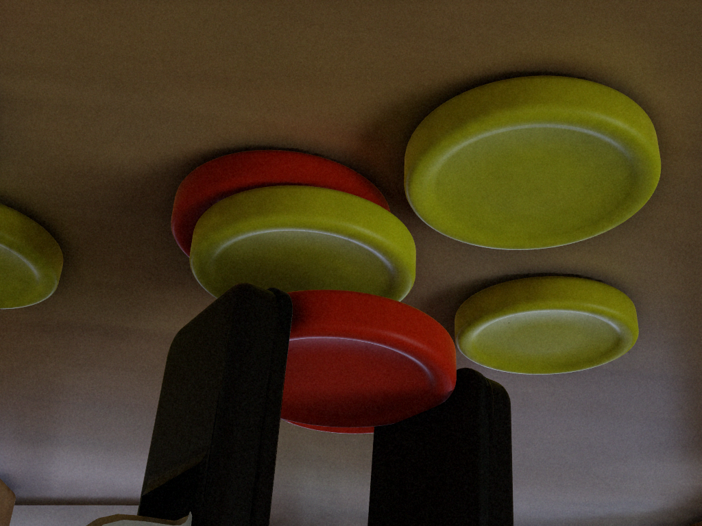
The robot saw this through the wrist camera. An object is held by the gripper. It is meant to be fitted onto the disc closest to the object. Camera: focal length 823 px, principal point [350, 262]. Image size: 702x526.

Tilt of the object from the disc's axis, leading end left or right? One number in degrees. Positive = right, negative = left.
1
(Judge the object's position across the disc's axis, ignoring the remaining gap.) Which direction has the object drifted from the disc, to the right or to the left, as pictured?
It has drifted to the right.
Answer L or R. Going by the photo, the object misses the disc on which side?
R
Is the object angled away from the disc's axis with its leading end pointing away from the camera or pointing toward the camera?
away
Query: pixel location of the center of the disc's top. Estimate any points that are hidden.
[302, 279]
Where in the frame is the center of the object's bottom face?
[337, 346]
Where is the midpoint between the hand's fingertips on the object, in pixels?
[342, 351]
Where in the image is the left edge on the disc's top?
[188, 271]
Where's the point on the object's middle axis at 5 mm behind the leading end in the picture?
[334, 380]
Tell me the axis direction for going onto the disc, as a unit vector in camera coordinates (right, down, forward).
[0.05, -0.88, 0.48]
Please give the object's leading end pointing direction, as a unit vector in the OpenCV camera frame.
[0.05, -0.84, 0.54]
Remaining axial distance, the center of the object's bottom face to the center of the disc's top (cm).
1.0 cm
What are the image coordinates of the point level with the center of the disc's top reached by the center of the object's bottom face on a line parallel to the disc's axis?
[340, 280]
